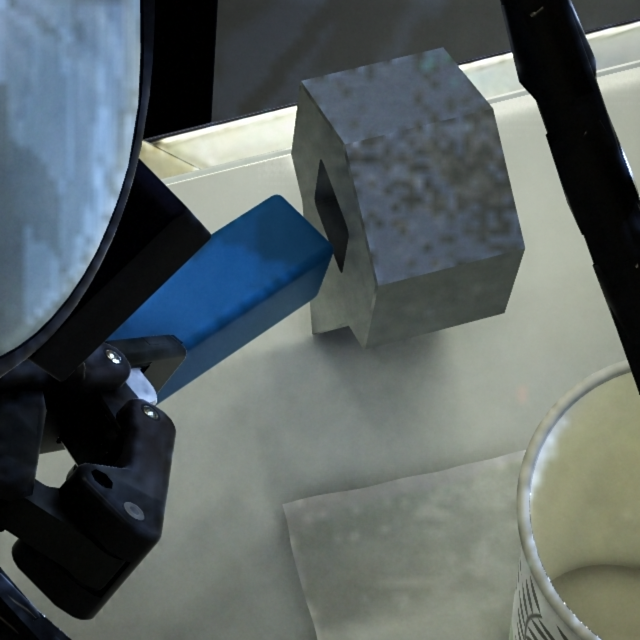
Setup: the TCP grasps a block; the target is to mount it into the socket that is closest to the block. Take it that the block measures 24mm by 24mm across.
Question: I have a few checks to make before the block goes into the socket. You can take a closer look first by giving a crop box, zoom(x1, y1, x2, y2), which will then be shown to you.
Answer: zoom(70, 80, 430, 440)
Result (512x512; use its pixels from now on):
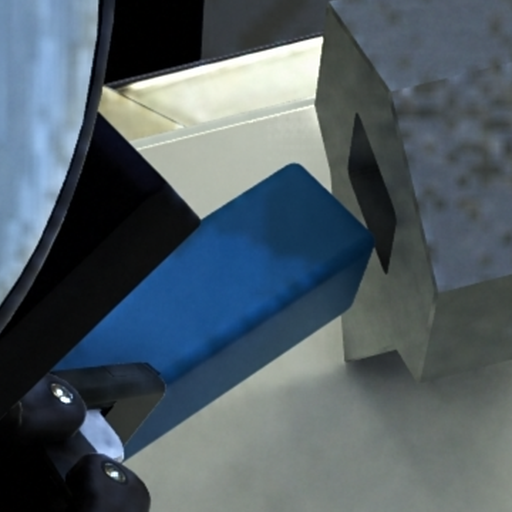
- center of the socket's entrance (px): (371, 194)
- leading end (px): (326, 232)
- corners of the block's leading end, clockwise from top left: (297, 154), (382, 236), (355, 308), (273, 227)
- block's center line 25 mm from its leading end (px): (233, 293)
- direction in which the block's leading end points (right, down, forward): [0.70, -0.48, 0.53]
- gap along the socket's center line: 12.0 mm
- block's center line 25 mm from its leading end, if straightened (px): (202, 263)
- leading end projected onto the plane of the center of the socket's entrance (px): (385, 217)
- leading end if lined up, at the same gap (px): (313, 208)
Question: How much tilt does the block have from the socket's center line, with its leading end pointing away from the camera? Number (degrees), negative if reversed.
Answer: +22.4
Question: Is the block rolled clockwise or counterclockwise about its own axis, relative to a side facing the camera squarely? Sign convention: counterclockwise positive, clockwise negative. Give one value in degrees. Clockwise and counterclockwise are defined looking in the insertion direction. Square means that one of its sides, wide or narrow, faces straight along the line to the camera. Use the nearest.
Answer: +22.2
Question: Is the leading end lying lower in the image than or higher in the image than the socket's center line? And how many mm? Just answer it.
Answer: 5.0 mm lower
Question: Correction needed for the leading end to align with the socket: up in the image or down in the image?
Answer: up
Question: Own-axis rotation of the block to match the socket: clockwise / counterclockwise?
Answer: clockwise
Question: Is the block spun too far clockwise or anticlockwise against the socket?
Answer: anticlockwise
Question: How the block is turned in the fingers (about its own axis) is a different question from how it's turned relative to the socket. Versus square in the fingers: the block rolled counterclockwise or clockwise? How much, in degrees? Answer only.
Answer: 1.5 degrees counterclockwise
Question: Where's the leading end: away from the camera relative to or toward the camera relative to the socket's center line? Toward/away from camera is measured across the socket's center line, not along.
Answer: toward
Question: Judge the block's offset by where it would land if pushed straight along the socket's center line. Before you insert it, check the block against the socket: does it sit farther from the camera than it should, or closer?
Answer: Closer
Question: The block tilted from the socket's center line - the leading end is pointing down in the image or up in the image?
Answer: up
